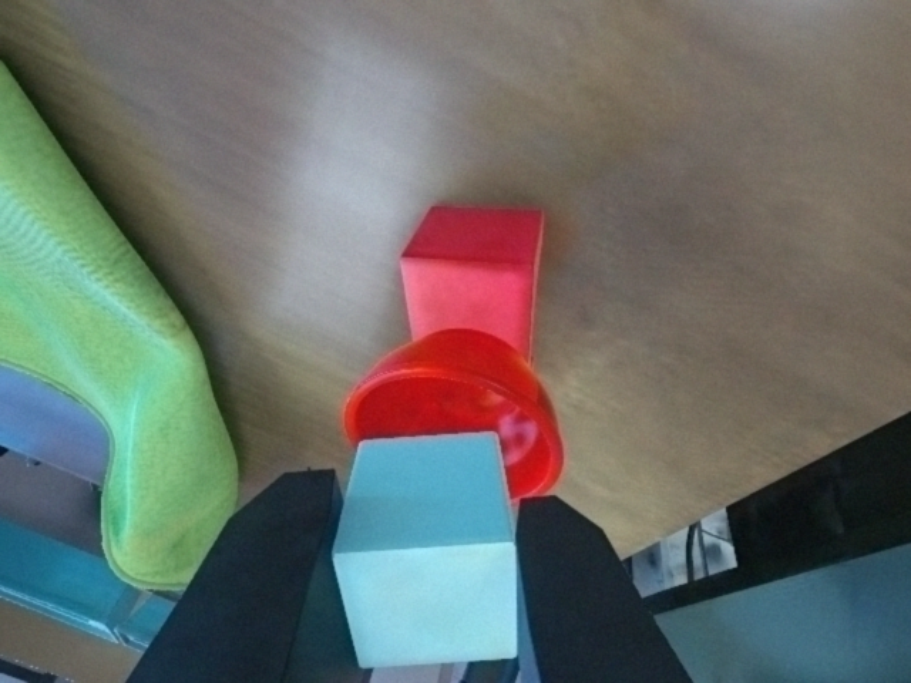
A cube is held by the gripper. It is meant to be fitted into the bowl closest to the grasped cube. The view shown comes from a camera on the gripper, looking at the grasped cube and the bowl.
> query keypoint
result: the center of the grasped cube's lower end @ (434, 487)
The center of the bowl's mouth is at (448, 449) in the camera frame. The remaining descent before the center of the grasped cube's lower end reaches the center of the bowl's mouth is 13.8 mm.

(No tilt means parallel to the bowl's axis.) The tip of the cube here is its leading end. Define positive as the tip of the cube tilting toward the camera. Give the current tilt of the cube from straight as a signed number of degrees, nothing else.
-19
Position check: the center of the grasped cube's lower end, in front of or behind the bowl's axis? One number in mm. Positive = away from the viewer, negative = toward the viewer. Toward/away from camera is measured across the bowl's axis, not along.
-7.9
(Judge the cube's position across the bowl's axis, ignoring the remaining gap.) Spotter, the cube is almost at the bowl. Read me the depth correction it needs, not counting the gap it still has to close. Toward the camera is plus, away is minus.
-7.9 mm
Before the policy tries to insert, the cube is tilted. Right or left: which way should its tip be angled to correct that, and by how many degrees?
Right, 11 degrees
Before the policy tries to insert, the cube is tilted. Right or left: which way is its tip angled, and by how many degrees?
Left, 11 degrees
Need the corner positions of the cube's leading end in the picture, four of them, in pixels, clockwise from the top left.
(359, 437), (497, 427), (500, 532), (378, 540)
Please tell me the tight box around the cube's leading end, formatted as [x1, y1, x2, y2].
[359, 427, 500, 540]
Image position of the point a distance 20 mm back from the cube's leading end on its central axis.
(432, 590)
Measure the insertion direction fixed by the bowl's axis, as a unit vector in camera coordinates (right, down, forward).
[0.22, -0.64, 0.74]
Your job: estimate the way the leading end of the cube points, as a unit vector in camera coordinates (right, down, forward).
[-0.03, -0.42, 0.91]
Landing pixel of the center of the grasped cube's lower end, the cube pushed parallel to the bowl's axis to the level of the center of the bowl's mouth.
(451, 426)
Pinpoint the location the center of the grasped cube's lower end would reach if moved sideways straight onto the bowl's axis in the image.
(431, 509)
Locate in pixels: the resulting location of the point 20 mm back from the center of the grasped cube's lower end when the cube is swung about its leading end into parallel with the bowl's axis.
(399, 607)
